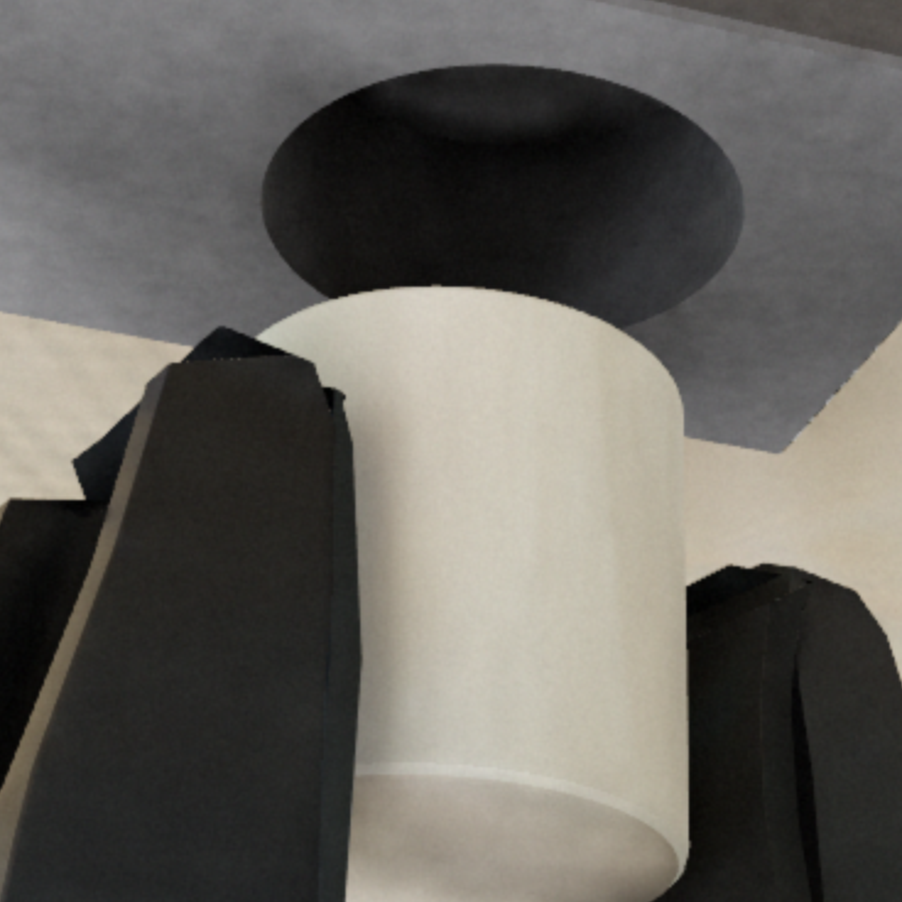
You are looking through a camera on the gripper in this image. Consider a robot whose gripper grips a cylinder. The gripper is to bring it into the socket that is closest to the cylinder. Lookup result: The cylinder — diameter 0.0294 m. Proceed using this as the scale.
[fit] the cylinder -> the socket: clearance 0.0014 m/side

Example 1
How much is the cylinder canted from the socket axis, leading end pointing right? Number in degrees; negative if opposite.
0.3
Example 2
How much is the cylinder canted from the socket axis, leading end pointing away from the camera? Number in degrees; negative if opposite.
0.5
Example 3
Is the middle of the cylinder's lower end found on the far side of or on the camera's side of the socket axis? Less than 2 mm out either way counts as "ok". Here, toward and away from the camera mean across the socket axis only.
ok
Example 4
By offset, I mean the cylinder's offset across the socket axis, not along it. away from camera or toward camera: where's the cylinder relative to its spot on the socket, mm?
away from camera, 1.5 mm
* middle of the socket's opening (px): (501, 217)
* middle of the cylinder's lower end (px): (452, 410)
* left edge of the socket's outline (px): (260, 208)
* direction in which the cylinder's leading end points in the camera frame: [0.05, -0.85, 0.52]
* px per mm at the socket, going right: 15.0
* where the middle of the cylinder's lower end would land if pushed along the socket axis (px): (460, 228)
